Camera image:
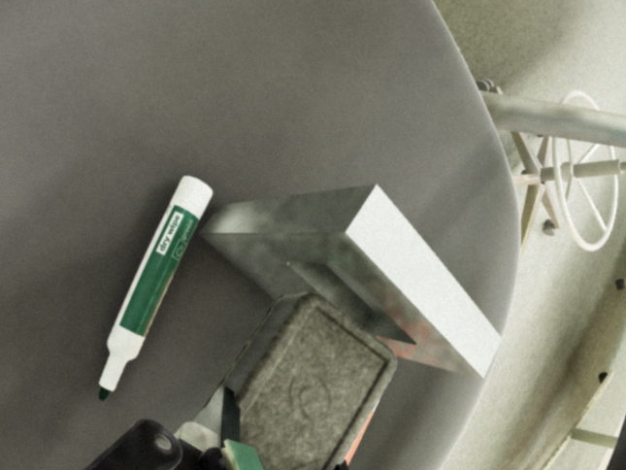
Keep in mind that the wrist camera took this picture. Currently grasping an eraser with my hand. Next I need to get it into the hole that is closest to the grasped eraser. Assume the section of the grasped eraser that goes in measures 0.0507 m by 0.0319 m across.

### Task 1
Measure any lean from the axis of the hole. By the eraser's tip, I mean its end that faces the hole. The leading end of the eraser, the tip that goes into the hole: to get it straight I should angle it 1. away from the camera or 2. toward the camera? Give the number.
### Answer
2
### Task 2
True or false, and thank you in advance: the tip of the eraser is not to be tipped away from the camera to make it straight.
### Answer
True
